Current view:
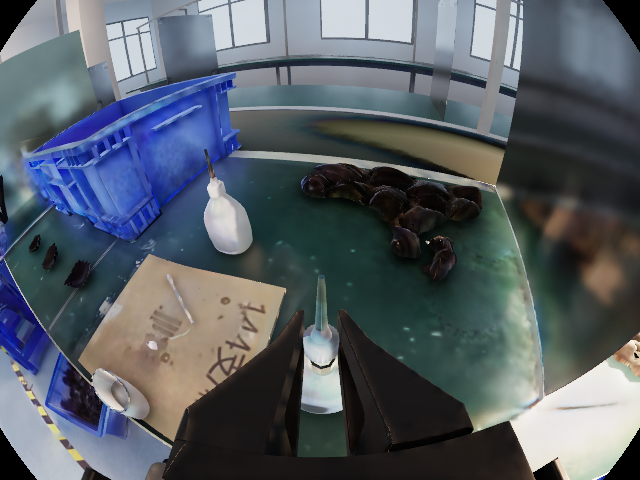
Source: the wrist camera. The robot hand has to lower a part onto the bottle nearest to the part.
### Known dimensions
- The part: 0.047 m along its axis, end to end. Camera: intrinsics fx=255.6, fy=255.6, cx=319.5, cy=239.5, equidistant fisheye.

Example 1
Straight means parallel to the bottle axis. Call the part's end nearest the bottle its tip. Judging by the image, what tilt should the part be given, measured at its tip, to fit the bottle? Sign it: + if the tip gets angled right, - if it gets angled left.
2°
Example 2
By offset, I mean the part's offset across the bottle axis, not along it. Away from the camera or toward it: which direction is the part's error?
Away from the camera.
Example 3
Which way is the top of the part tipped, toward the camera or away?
away
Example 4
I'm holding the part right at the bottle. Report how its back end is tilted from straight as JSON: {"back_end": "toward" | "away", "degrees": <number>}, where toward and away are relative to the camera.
{"back_end": "away", "degrees": 8}
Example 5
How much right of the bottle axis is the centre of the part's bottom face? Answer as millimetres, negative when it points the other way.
-0.4
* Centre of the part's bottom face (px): (321,348)
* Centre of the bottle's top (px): (322,356)
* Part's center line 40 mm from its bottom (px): (321,290)
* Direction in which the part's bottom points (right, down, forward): [0.00, 0.81, 0.59]
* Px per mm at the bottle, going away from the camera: 2.0
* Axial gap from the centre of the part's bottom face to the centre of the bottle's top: 3.1 mm
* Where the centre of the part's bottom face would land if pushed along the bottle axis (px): (321,350)
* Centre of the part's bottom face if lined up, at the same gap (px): (322,354)
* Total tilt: 8°
